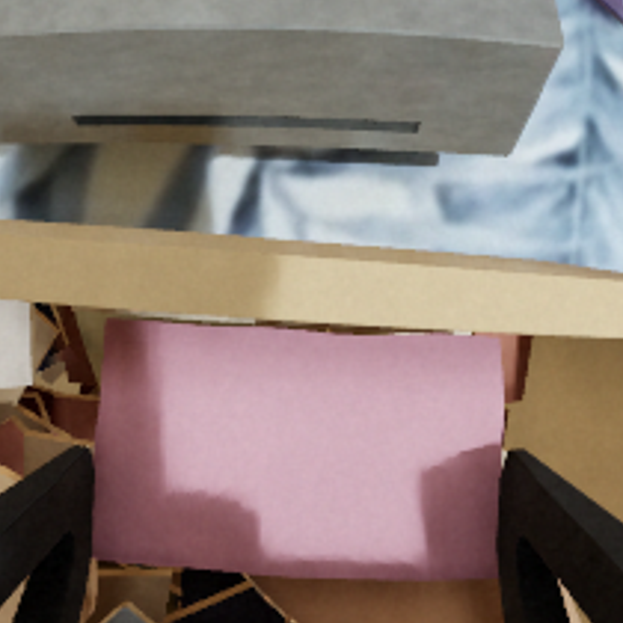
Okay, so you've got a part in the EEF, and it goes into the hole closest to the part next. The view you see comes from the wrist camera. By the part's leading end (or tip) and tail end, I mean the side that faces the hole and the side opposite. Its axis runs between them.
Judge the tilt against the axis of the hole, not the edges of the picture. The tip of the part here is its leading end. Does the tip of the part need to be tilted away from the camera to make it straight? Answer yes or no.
yes
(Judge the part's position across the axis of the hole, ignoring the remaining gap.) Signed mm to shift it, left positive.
14 mm
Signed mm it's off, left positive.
-14 mm
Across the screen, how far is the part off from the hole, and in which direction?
14 mm to the right
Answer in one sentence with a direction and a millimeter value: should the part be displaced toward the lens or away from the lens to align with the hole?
It should be displaced 3 mm away from the lens.
